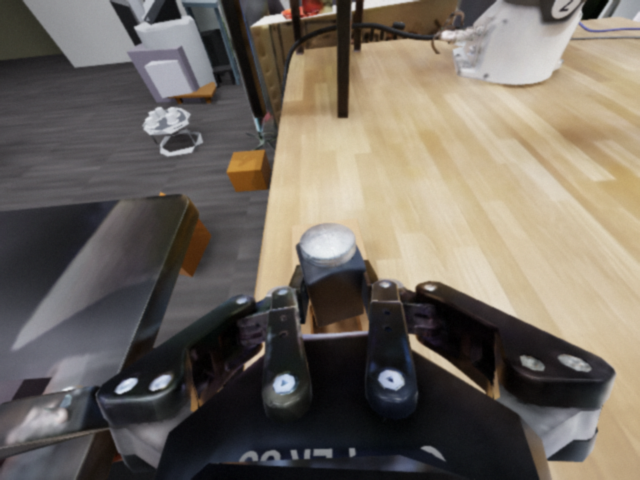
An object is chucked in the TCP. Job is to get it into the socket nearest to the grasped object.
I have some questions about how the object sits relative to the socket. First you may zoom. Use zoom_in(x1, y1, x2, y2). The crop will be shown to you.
zoom_in(280, 210, 460, 390)
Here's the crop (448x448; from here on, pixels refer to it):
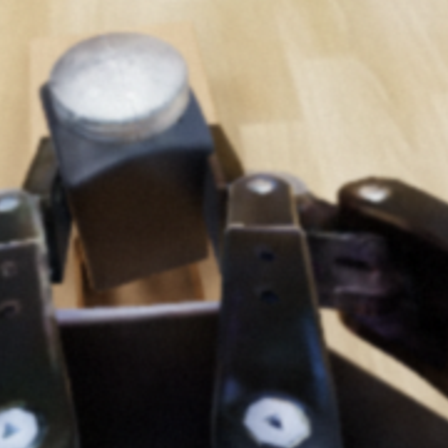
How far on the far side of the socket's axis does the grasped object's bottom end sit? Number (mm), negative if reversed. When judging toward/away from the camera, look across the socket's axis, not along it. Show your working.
Lower end at (134, 225), socket at (138, 288)
Gap along the axis ≈ 3.5 mm
Pushed straight in, it lands at (135, 229)
Its miss has a component of 59.3 px to the far side
Scale that way ≈ 3.32 px/mm
Offset = 59.3 / 3.32 = 17.9 mm
Answer: +17.9
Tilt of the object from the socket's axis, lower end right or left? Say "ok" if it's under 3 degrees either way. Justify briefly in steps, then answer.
Lower end at (134, 225)
50 mm back along its center line: (124, 117)
If it were straight, that would be at (128, 143)
The difference has a component of 2.0 px left
At about 4.19 px/mm, that's 2.0 / 4.19 = 0.5 mm
Its back end leans asin(0.5 / 50) = 1° that way, so its lower end points right
Answer: ok
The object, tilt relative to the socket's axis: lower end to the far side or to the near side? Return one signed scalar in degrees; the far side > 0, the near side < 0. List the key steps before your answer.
Lower end at (134, 225)
50 mm back along its center line: (124, 117)
If it were straight, that would be at (128, 143)
The difference has a component of 27.1 px to the far side
At about 3.61 px/mm, that's 27.1 / 3.61 = 7.5 mm
Its back end leans asin(7.5 / 50) = 9° that way, so its lower end points to the near side
Answer: -9
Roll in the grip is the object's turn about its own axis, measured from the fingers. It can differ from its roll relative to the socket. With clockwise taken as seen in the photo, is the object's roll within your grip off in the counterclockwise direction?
Yes
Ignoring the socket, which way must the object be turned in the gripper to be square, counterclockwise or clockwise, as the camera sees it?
It must be turned clockwise in the gripper.
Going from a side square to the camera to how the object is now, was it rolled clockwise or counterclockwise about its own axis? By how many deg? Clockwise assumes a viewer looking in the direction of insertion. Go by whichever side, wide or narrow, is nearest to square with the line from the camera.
13 degrees counterclockwise
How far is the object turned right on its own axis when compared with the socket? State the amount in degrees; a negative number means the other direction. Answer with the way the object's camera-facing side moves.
+11
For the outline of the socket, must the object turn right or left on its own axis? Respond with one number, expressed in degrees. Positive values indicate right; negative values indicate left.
-11
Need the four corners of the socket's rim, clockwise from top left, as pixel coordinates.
(72, 236), (189, 222), (214, 348), (80, 364)
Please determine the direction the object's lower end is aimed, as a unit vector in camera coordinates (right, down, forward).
[0.09, 0.71, 0.70]
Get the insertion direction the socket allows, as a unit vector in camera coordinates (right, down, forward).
[0.08, 0.59, 0.80]
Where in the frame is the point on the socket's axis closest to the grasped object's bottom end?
(138, 285)
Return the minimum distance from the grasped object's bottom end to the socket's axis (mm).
17.9
